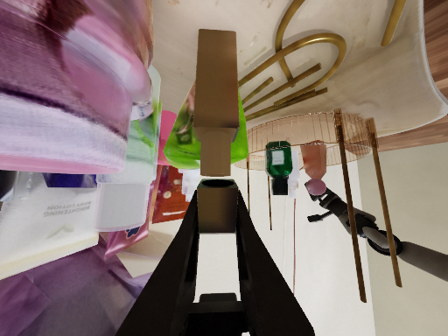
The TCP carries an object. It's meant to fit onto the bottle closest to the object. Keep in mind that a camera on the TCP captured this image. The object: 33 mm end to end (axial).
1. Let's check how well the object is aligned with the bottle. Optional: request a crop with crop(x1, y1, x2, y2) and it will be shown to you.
crop(180, 150, 280, 250)
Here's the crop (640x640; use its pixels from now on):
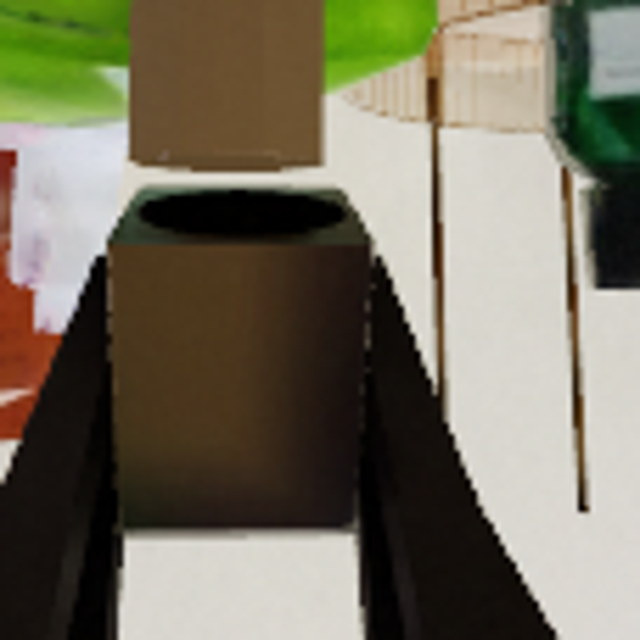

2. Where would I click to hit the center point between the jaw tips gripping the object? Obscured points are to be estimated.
[240, 265]

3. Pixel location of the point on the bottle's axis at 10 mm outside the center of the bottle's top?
[227, 250]

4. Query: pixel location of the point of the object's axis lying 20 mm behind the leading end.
[239, 371]

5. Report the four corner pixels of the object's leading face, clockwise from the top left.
[139, 184], [342, 186], [377, 245], [103, 244]

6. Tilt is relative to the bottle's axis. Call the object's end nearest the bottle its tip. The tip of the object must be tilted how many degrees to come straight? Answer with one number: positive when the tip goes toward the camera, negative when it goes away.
-16°

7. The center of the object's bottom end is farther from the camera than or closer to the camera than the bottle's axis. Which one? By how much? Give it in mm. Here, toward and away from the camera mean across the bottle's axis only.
Can't tell exactly from this view: probably between 11.0 mm closer and 16.0 mm farther. A closer look or another angle would help.

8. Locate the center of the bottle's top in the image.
[228, 163]

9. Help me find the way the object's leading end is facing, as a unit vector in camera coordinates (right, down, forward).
[0.02, -0.99, -0.11]

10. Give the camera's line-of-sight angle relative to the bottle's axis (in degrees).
84

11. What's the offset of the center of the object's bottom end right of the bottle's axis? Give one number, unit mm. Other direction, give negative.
1.6

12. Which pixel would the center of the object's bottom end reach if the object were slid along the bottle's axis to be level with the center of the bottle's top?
[241, 166]

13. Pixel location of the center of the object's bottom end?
[241, 210]
